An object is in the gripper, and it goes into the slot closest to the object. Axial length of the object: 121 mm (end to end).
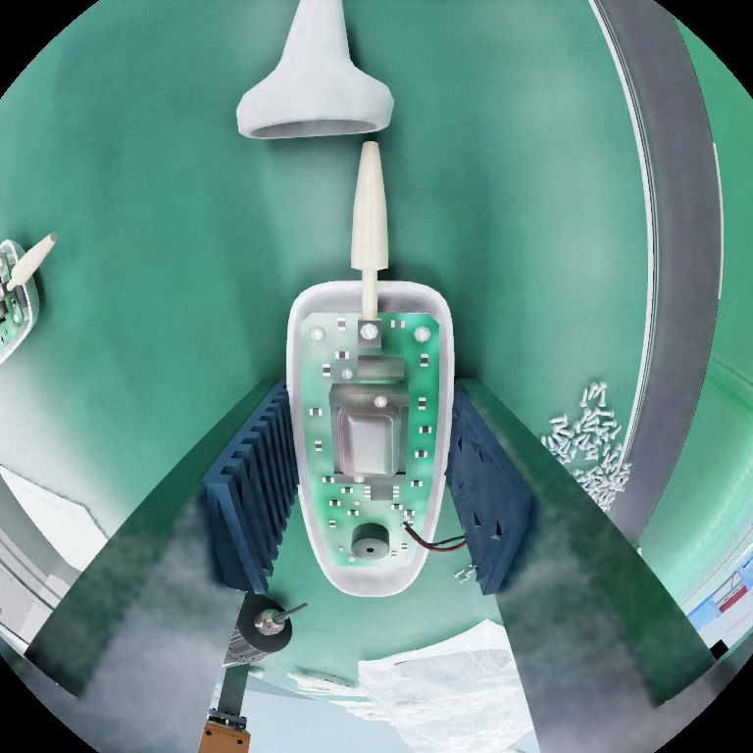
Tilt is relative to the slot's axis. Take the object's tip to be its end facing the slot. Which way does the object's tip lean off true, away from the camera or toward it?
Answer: Away
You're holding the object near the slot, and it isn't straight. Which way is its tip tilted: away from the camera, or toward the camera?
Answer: away
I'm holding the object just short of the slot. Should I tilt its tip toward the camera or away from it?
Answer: Toward the camera.
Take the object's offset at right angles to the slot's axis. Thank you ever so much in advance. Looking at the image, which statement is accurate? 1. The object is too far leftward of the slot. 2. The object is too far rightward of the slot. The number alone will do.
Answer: 2
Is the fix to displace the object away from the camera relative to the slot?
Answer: No
